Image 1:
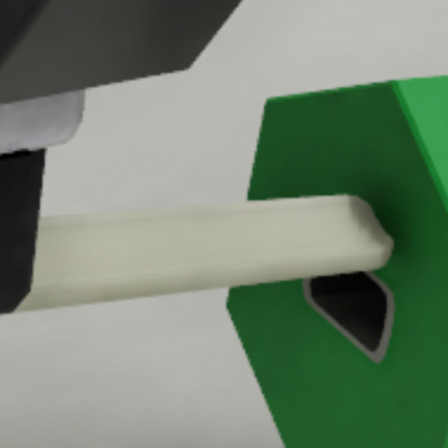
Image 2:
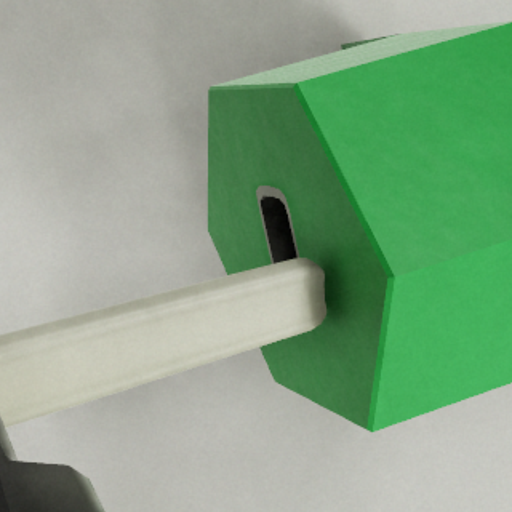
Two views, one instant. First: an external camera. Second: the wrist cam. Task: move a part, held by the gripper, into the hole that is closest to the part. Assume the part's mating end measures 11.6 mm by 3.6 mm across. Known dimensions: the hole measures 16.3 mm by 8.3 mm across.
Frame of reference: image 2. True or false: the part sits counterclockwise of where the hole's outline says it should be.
False.

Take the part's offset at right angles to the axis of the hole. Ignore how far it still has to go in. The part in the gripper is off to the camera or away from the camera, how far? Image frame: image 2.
To the camera, 9 mm.

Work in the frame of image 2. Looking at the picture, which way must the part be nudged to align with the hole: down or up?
Up

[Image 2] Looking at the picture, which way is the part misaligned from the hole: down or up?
Down

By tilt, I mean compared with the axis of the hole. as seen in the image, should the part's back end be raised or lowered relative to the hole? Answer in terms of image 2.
it should be lowered.

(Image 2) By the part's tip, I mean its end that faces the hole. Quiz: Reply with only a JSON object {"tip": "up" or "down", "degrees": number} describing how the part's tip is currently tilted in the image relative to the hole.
{"tip": "down", "degrees": 2}

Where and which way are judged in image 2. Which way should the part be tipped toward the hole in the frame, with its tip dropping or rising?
rising
